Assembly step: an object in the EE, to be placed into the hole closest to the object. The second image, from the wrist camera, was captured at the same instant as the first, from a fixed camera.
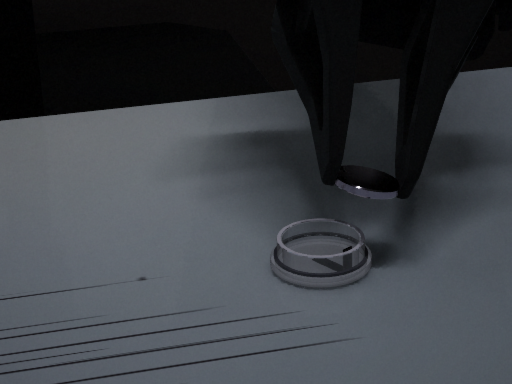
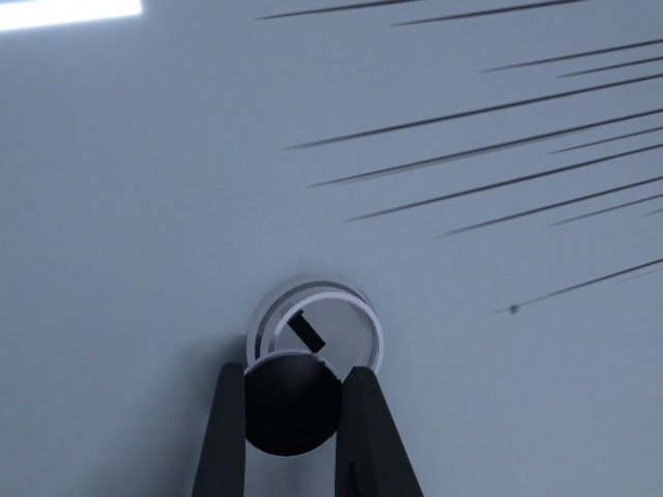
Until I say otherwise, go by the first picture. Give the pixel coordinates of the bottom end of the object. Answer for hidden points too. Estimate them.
(364, 187)
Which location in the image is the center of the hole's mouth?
(320, 237)
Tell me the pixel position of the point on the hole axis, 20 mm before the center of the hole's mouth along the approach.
(320, 173)
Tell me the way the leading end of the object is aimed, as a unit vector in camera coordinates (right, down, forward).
[-0.18, 0.92, 0.34]
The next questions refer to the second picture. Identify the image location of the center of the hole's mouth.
(327, 352)
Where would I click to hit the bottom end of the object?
(288, 399)
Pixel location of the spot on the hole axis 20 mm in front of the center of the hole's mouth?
(369, 385)
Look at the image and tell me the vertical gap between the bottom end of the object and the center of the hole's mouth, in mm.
13.6
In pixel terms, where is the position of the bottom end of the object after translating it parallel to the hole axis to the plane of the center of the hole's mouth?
(265, 375)
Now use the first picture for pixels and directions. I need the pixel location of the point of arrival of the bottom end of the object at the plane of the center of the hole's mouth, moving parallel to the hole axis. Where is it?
(364, 230)
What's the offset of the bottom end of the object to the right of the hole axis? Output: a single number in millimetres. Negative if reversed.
+12.6
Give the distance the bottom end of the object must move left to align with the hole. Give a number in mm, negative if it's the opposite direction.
+12.6
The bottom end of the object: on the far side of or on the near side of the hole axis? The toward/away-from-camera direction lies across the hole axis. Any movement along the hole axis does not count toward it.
Far side
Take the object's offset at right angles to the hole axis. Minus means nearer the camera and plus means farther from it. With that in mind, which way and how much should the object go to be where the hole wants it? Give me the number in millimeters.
-4.8 mm
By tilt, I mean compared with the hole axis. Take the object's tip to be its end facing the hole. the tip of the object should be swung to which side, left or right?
right
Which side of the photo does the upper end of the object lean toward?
The right.
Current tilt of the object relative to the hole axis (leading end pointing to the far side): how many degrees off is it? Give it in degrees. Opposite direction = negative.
-4
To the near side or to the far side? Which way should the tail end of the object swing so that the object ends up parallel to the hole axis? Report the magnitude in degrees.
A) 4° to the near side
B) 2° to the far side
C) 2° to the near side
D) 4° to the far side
A
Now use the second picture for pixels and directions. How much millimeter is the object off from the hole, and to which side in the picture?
13.2 mm to the left
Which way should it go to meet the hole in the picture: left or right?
Right
